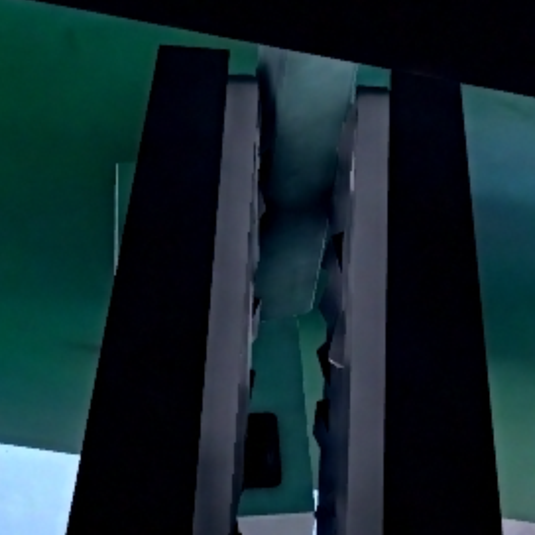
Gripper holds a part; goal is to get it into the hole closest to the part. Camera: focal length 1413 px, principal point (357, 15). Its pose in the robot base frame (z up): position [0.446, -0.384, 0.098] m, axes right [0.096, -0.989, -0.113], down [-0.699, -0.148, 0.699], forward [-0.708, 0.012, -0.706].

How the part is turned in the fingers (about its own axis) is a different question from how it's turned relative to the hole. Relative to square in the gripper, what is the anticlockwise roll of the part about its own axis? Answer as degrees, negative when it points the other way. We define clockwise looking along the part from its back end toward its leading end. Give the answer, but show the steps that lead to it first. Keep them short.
Across its leading end, its midline runs from (241, 295) to (305, 283)
Square in the fingers, that would run from (241, 287) to (306, 291)
So it's rolled about 15° anticlockwise
Answer: +15
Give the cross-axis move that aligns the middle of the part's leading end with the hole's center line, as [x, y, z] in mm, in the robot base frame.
[0.0, 1.6, -0.5]
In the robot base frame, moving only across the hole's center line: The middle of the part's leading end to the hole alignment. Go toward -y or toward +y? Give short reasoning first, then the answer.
Move to the right ≈ -1.6 mm, along [0.00, -1.00, -0.09]
Move away from the viewer ≈ 0.6 mm, along [0.00, 0.09, -1.00]
y: -1.6 × -1.0 + 0.6 × 0.09 = 1.7 mm
Answer: +y
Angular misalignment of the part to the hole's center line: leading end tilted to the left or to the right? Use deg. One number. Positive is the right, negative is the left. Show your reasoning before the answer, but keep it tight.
Leading end at (273, 289)
20 mm back along its center line: (294, 142)
If it were straight, that would be at (289, 125)
The difference has a component of 6.8 px to the right
At about 14.68 px/mm, that's 6.8 / 14.68 = 0.5 mm
Its back end leans asin(0.5 / 20) = 1° that way, so its leading end points to the left
Answer: -1
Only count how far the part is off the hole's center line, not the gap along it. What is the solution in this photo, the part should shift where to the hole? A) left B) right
A
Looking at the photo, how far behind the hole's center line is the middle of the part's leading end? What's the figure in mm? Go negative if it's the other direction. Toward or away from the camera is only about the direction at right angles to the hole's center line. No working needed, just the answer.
-0.6
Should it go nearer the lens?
No
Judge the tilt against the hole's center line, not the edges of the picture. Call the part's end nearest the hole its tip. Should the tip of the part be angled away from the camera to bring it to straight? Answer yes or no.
no
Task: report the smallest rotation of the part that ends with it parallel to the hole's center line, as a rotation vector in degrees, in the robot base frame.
[0, 4, 2]
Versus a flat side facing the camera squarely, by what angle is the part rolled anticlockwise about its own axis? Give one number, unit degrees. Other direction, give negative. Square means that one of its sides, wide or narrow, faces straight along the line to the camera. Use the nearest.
+20
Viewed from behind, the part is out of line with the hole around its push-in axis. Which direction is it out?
Counterclockwise
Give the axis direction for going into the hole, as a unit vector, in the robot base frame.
[-1.00, 0.00, 0.00]
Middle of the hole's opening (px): (241, 450)
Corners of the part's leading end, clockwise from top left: (234, 265), (297, 254), (313, 314), (249, 326)
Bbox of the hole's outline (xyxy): [208, 419, 274, 483]
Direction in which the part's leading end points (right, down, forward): [-0.12, 0.64, 0.76]
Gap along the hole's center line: 27.7 mm
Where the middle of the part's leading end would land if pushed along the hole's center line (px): (257, 458)
